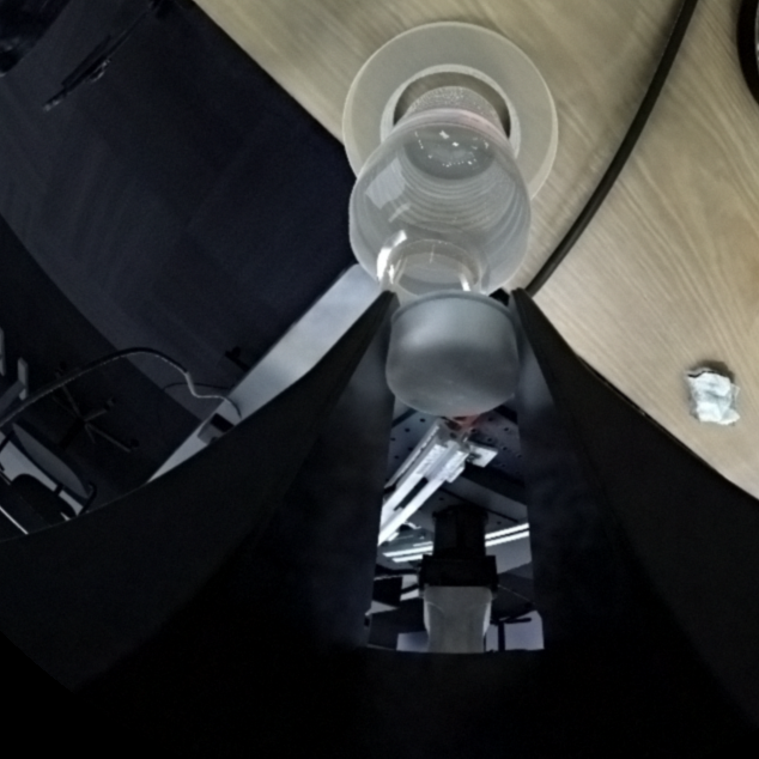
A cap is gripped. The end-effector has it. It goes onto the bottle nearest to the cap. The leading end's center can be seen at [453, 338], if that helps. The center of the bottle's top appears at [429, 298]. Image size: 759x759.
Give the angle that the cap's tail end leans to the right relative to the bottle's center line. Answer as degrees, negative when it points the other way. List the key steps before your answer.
Leading end at [453, 338]
10 mm back along its center line: [452, 375]
If it were straight, that would be at [452, 370]
The difference has a component of 1.2 px to the right
At about 5.11 px/mm, that's 1.2 / 5.11 = 0.2 mm
Its tail end leans asin(0.2 / 10) = 1° that way, so its leading end points to the left
So: +1

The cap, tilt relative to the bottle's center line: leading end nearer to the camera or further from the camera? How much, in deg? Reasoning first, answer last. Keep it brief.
Leading end at [453, 338]
10 mm back along its center line: [452, 375]
If it were straight, that would be at [452, 370]
The difference has a component of 4.7 px further from the camera
At about 3.56 px/mm, that's 4.7 / 3.56 = 1.3 mm
Its tail end leans asin(1.3 / 10) = 7° that way, so its leading end points nearer to the camera
So: nearer, 7°
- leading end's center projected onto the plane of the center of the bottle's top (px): [455, 300]
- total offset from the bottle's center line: 6.2 mm
